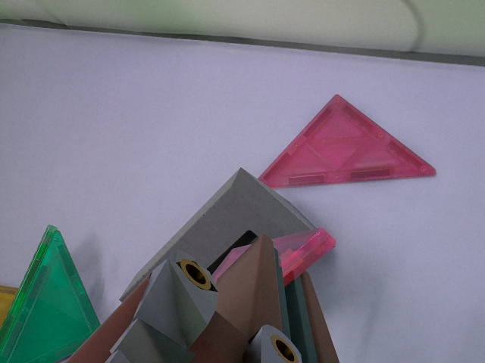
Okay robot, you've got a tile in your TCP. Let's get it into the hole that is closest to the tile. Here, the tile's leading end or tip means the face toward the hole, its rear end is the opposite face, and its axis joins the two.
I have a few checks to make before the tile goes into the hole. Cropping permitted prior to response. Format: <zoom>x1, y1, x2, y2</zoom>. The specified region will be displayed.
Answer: <zoom>100, 123, 340, 363</zoom>
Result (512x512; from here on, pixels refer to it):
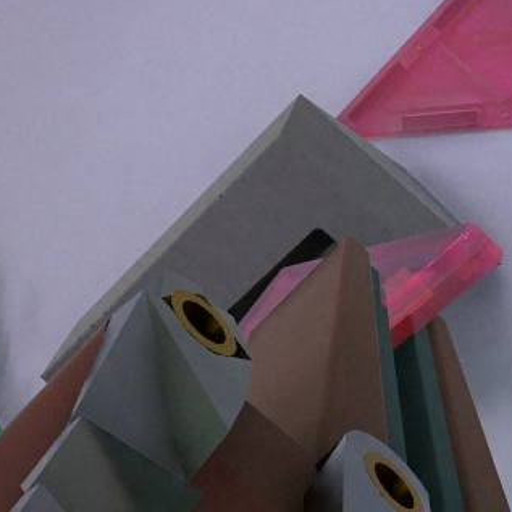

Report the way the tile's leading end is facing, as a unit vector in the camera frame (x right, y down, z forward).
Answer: [0.17, -0.35, 0.92]

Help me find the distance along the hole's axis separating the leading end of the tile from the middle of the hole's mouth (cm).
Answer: 1.68 cm

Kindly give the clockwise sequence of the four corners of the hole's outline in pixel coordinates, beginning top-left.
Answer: (194, 341), (317, 225), (352, 255), (227, 369)

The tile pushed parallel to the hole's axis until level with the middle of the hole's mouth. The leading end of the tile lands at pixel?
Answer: (308, 236)

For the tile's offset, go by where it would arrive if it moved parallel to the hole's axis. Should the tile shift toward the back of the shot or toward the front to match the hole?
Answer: Toward the back

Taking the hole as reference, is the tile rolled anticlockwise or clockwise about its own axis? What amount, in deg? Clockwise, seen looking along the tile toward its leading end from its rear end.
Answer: Clockwise, 1 deg

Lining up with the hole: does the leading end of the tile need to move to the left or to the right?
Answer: Left

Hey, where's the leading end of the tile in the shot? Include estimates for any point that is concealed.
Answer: (294, 278)

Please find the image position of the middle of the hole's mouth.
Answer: (270, 300)
